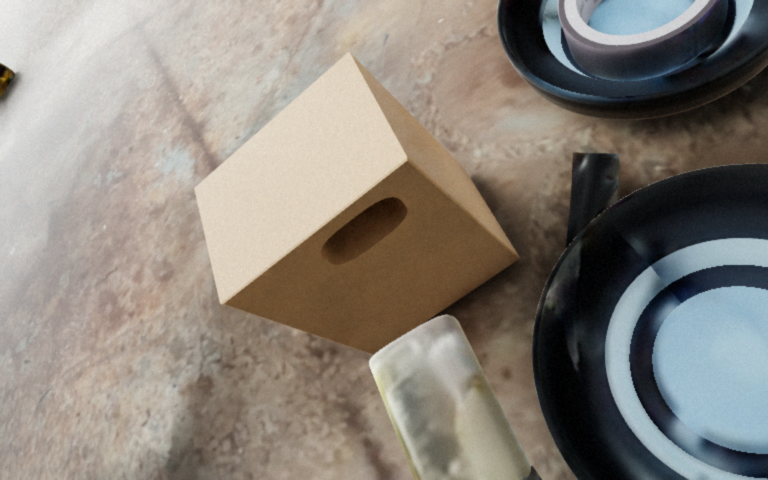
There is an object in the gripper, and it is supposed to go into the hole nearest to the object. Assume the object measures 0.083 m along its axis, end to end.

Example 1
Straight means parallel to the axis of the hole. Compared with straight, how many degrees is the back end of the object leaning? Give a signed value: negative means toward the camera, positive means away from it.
+3.9°

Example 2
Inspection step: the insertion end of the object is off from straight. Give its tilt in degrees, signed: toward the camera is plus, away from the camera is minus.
3.9°

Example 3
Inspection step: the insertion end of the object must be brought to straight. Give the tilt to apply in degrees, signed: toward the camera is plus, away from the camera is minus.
-3.9°
